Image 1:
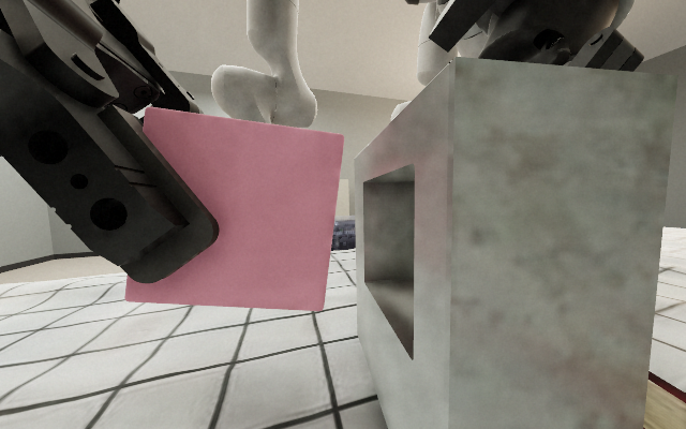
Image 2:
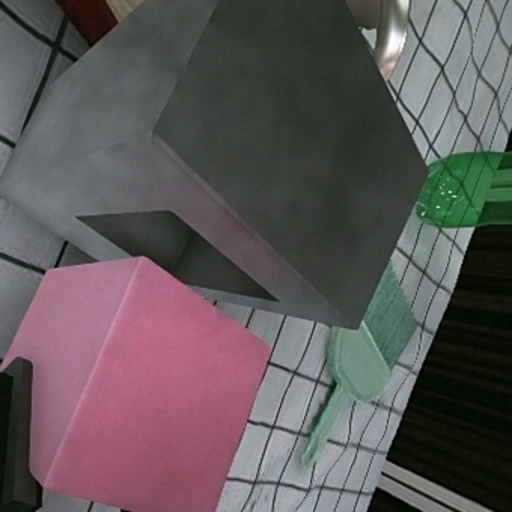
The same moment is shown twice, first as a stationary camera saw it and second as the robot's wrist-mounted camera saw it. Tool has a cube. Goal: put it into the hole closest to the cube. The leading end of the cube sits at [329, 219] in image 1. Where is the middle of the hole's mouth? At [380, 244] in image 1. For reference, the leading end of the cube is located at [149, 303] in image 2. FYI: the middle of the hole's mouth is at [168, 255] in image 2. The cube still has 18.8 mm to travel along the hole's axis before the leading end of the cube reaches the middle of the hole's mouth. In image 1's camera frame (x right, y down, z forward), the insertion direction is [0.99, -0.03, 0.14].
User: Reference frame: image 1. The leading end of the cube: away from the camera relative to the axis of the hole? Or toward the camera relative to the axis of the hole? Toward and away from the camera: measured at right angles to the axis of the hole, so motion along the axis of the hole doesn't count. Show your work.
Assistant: Image 1: leading end at [329, 219], hole at [380, 244]
Image 2: leading end at [149, 303], hole at [168, 255]
Let g be the gap along the axis, d the offset away from image 1's camera, and s the offset downward in image 1
s ≈ -10.7 mm
In image 1 it looks 19.1 mm out along the axis: 0.95 g + 0.31 d + 0.02 s = 19.1
In image 2 it looks 1.1 mm across the axis (right is positive): -0.87 d - 0.48 s = 1.1
Solving: g = 18.8 mm, d = 4.6 mm
So: away
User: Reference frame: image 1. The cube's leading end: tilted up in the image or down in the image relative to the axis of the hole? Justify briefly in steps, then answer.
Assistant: Leading end at [329, 219]
30 mm back along its center line: [251, 210]
If it were straight, that would be at [250, 222]
The difference has a component of 12.2 px up in the image
At about 2.62 px/mm, that's 12.2 / 2.62 = 4.7 mm
Its back end leans asin(4.7 / 30) = 9° that way, so its leading end points down in the image
So: down
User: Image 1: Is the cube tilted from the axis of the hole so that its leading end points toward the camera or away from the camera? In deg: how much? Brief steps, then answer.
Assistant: If it were straight, the cube would be seen about 86° from end-on
It's seen about 87° from end-on
Its back end leans 87 - 86 = 1° away from the camera, so its leading end points toward the camera
So: 1° toward
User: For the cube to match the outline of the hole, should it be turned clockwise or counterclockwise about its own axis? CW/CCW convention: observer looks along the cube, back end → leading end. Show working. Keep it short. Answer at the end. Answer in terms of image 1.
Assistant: Across its leading end, its midline runs from [322, 281] to [337, 156]
Matched to the hole, that would run from [322, 280] to [337, 156]
So it's rolled about 2° counterclockwise
So: clockwise
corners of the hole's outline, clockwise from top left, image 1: [363, 181], [414, 162], [413, 363], [364, 283]
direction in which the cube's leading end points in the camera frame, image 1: [0.99, 0.12, 0.12]
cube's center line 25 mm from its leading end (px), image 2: [118, 381]
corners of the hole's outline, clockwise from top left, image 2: [73, 216], [171, 209], [281, 302], [167, 281]
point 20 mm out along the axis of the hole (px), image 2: [142, 308]
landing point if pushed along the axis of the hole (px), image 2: [176, 248]
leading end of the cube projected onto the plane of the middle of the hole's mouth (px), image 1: [375, 217]
